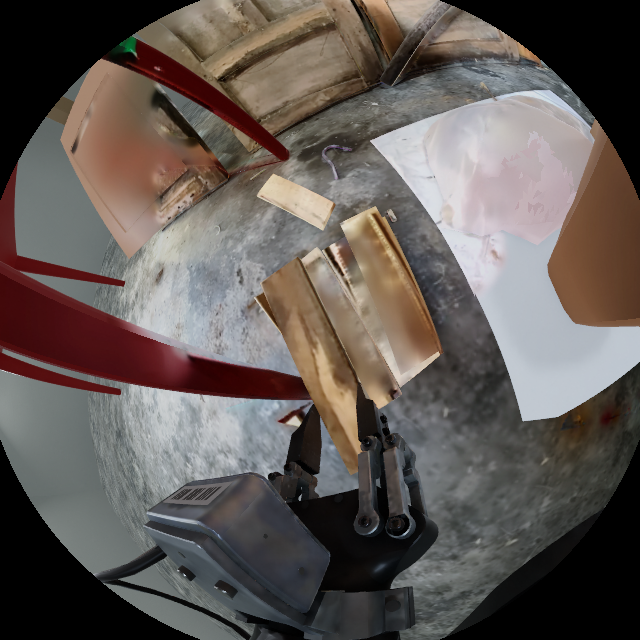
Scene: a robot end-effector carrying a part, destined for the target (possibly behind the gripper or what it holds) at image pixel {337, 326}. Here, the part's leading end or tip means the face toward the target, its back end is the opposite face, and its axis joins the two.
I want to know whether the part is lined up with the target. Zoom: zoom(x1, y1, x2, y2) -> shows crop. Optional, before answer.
zoom(150, 160, 530, 540)
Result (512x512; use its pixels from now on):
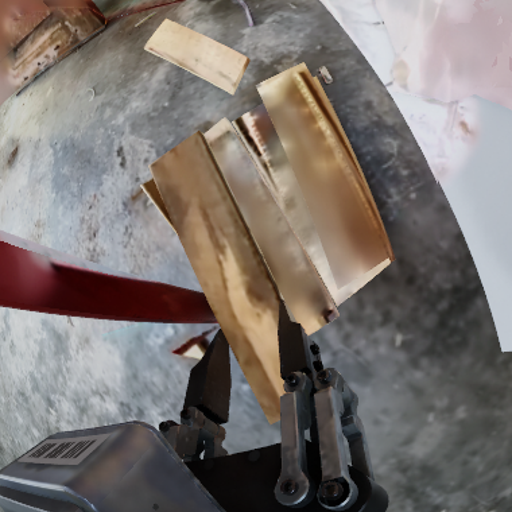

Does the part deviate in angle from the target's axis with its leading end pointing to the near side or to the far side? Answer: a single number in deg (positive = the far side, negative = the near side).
4

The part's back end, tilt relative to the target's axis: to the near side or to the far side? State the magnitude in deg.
4° to the near side

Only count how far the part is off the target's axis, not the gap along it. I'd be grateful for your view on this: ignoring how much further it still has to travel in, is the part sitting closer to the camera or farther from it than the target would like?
closer

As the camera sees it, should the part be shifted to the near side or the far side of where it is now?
the far side

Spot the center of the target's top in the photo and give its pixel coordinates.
(252, 224)

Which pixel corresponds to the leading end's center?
(237, 273)

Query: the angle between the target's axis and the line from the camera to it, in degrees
23

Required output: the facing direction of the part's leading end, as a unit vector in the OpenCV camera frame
[0.38, 0.12, 0.92]

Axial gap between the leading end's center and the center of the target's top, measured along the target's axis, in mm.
Hard to tell at this size: probably 56 to 83 mm. A closer look would settle it.

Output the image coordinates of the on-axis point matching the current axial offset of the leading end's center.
(211, 211)

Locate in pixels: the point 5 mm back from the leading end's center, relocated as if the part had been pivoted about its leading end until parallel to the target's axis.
(233, 273)

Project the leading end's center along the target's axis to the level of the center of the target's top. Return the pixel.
(273, 272)
